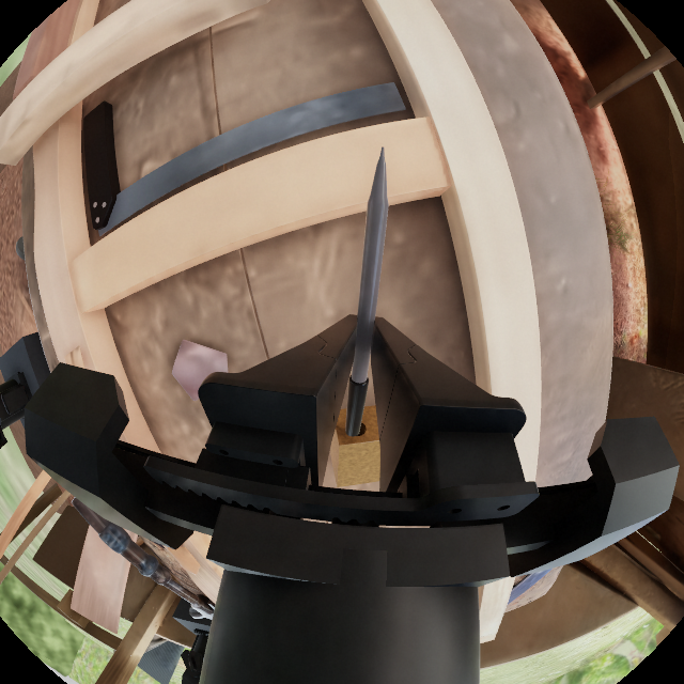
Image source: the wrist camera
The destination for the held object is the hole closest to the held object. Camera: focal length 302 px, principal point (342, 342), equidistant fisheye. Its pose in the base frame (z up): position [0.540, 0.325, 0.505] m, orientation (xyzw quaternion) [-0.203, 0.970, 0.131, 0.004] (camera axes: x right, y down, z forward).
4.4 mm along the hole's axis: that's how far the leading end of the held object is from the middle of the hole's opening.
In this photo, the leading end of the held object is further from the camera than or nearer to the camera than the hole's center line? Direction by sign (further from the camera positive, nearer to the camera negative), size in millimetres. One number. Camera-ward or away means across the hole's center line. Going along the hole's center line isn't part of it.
-7.0

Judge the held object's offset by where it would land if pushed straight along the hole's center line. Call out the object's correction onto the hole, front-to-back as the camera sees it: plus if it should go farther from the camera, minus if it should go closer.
+7.0 mm

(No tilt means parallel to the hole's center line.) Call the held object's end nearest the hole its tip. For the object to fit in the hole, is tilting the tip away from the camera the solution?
No

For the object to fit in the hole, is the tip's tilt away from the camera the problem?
Yes

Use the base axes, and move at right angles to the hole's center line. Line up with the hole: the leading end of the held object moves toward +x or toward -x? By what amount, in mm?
1.5 mm -x

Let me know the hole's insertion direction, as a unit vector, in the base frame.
[-0.32, 0.89, -0.33]

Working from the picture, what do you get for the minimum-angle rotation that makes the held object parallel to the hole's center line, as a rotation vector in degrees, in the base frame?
[1, 1, 1]

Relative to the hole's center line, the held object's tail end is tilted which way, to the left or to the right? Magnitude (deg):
1° right

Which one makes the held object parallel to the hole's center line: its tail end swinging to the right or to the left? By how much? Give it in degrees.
1° left

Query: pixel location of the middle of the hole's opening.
(356, 428)

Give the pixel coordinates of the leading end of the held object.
(352, 432)

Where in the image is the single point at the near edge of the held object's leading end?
(351, 438)

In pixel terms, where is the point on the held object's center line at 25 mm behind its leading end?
(356, 403)

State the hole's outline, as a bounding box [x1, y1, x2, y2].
[346, 421, 366, 436]

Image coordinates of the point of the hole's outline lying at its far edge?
(357, 421)

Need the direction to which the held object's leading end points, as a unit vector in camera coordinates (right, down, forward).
[-0.05, 0.81, 0.58]

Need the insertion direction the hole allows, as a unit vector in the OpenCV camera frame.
[-0.04, 0.83, 0.56]

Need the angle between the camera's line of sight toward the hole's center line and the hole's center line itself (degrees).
40

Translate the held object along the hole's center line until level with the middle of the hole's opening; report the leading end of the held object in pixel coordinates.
(351, 437)

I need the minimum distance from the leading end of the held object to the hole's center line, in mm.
7.3
